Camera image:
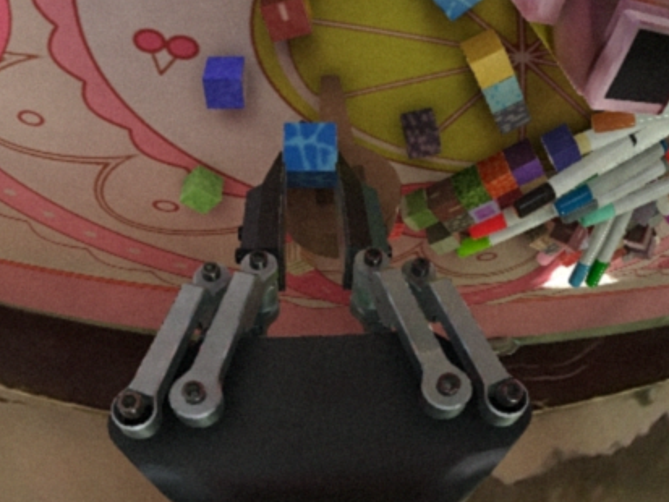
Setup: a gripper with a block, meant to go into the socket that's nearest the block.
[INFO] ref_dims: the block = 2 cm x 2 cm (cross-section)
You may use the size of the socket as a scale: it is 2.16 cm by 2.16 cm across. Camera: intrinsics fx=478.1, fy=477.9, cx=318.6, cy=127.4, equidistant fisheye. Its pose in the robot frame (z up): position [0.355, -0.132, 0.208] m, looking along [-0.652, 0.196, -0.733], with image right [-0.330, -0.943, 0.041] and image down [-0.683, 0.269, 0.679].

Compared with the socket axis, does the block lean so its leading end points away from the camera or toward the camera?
away

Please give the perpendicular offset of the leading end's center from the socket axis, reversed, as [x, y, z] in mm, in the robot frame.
[-4.7, -12.4, 2.3]

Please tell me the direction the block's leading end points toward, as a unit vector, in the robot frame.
[-0.87, 0.33, -0.37]

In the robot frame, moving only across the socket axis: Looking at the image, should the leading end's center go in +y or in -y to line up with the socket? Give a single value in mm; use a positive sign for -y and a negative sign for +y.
12.4

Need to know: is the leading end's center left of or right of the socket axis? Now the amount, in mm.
left, 13.4 mm

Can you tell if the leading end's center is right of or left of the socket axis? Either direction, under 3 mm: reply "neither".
left

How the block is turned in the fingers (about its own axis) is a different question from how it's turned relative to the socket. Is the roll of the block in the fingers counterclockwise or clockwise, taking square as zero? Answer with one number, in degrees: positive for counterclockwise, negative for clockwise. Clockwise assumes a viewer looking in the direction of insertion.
-1

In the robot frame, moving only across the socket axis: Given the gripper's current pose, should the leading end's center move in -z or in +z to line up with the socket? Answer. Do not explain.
+z

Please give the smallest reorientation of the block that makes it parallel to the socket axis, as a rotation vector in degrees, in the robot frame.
[8, 20, 0]
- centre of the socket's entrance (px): (340,184)
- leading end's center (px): (309,165)
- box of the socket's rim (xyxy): [314, 165, 368, 205]
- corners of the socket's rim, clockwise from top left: (314,166), (363,165), (368,203), (316,205)
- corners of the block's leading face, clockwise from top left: (285,142), (333,143), (334,188), (284,188)
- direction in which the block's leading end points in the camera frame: [-0.04, 0.43, 0.90]
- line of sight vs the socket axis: 41°
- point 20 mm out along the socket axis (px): (343,151)
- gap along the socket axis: 9.6 mm
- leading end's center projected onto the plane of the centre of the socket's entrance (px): (309,180)
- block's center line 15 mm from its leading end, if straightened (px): (309,139)
